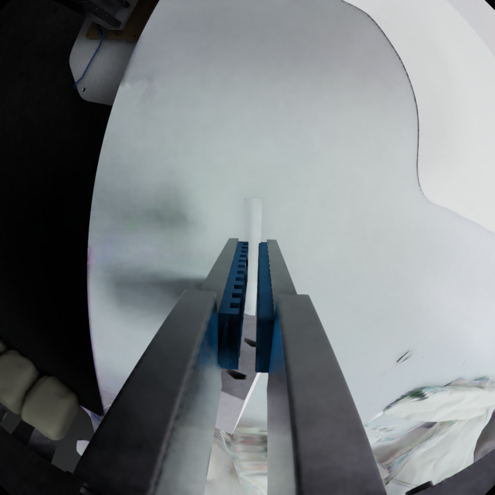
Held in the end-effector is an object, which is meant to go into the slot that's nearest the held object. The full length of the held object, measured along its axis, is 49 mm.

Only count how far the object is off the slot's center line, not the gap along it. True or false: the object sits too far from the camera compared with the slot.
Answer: True
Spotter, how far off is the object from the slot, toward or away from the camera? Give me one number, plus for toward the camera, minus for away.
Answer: -1 mm
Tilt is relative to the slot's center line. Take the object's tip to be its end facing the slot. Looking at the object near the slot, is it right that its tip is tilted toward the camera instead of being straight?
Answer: Yes
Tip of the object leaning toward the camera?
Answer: Yes
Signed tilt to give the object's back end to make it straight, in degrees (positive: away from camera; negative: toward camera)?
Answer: -4°
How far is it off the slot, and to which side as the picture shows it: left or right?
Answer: 4 mm to the left
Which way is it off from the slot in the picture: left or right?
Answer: Left
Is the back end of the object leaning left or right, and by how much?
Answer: Left, 10°
